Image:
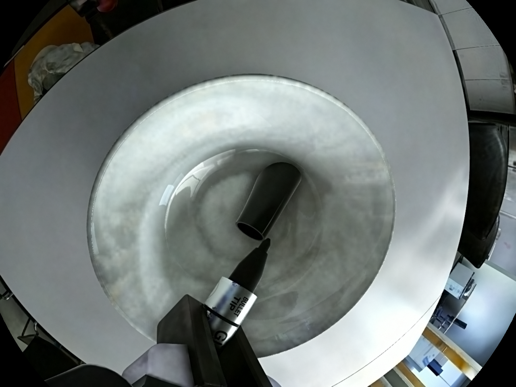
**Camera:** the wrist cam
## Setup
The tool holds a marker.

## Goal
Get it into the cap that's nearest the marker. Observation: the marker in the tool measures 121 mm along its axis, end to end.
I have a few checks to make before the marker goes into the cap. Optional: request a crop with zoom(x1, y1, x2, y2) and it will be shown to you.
zoom(210, 190, 340, 320)
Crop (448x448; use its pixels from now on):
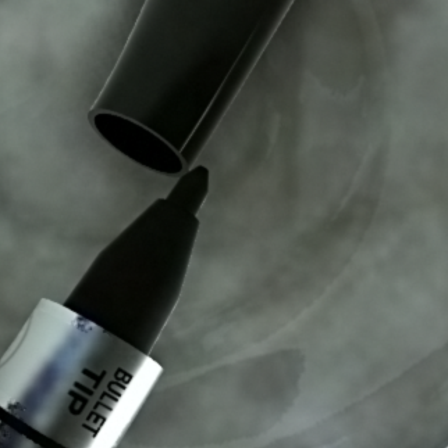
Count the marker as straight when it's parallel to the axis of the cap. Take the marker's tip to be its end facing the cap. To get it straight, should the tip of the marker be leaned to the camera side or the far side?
Lean it 2.6° to the camera side.
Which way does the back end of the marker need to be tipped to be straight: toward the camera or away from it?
The back end needs to be tipped away from the camera.
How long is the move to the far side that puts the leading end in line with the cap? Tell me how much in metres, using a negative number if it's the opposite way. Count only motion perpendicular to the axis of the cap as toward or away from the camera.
+0.0079
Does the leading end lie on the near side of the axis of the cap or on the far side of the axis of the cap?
near side
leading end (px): (204, 167)
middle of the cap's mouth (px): (137, 144)
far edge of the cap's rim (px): (131, 158)
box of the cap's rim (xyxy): [94, 113, 181, 173]
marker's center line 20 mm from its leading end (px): (119, 307)
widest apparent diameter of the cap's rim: 101 px
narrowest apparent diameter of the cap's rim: 32 px
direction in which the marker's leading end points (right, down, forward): [0.49, -0.70, 0.53]
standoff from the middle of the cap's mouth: 0.0009 m
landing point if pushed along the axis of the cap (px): (207, 161)
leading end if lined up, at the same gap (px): (134, 149)
